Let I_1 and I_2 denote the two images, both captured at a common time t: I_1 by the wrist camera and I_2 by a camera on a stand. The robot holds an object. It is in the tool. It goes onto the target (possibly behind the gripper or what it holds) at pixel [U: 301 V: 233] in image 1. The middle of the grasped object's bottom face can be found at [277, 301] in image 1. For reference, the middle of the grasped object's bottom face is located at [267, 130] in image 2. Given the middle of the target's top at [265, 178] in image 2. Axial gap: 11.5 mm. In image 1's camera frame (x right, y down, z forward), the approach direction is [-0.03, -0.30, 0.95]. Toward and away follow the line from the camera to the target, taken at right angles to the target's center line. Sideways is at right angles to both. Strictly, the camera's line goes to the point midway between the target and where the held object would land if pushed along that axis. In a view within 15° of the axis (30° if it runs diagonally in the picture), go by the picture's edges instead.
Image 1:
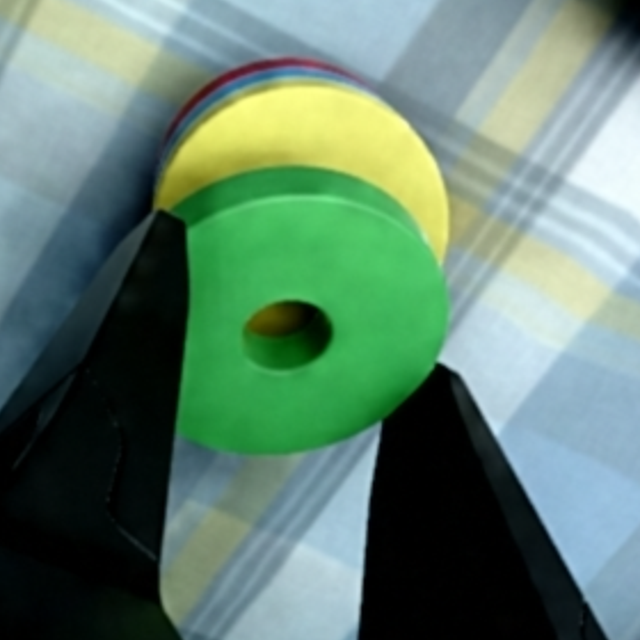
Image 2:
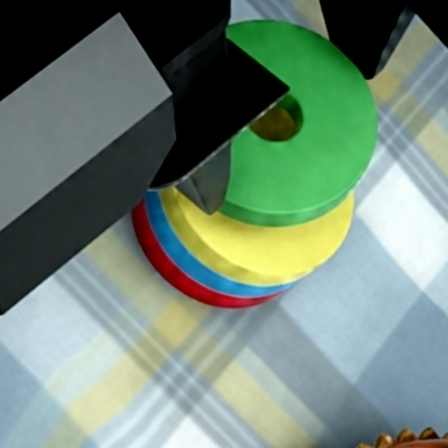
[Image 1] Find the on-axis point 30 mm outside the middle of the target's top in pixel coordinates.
[329, 317]
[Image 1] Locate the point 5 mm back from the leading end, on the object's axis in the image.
[283, 324]
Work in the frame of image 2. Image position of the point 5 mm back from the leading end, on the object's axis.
[271, 120]
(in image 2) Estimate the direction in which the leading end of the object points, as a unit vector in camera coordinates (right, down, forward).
[-0.21, 0.31, 0.93]
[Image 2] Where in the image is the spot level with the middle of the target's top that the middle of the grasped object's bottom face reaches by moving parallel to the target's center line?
[244, 152]
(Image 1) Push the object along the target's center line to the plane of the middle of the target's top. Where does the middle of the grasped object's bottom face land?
[270, 270]
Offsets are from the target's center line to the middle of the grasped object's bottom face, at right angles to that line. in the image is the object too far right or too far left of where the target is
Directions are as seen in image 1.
too far left
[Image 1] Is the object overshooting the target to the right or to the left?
left
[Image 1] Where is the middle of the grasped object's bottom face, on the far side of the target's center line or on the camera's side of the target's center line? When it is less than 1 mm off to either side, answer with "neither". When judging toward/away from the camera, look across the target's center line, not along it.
far side
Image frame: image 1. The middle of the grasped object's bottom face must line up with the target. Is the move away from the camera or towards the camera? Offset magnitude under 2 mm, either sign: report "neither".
towards
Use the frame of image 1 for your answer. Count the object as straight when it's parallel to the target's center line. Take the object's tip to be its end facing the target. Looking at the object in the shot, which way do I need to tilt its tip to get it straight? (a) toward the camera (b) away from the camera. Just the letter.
b
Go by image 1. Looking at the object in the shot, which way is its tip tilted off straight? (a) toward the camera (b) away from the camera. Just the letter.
a
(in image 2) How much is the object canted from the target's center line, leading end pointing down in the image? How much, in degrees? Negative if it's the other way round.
10
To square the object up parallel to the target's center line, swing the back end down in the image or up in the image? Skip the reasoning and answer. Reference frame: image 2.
down
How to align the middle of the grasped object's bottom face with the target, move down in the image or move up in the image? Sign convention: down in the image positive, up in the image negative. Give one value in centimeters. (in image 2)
0.72
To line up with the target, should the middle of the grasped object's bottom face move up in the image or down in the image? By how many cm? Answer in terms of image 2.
0.72 cm down
